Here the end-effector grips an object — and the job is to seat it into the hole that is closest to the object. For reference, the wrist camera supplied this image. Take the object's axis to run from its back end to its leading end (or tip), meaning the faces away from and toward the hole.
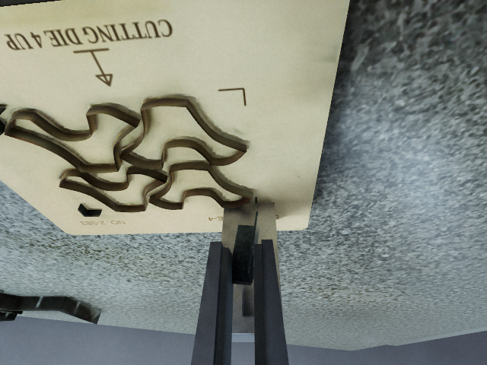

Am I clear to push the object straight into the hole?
No. Roll the object 8° counterclockwise, as seen from its back end. Shift the object 4 mm farther from the camera. Then push it straight in.
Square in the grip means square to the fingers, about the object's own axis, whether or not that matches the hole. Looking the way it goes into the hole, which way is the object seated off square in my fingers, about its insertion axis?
Clockwise
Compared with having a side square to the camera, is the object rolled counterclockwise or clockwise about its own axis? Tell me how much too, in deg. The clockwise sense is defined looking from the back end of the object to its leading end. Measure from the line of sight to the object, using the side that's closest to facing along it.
Clockwise, 22°
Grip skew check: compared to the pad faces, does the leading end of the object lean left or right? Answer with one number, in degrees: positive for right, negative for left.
1
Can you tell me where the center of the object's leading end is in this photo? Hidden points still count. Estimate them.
(245, 253)
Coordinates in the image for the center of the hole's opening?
(253, 289)
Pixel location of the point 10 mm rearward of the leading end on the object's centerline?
(242, 241)
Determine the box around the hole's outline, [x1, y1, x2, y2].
[241, 264, 265, 316]
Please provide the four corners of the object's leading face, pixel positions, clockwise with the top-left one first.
(238, 225), (260, 227), (252, 286), (227, 283)
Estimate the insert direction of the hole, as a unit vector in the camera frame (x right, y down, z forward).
[0.11, 0.63, 0.76]
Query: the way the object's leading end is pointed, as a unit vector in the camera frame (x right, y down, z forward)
[0.11, 0.64, 0.76]
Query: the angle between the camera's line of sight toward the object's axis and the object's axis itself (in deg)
26°
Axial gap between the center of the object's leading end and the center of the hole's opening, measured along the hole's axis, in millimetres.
55 mm
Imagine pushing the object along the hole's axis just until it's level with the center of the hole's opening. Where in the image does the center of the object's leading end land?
(255, 295)
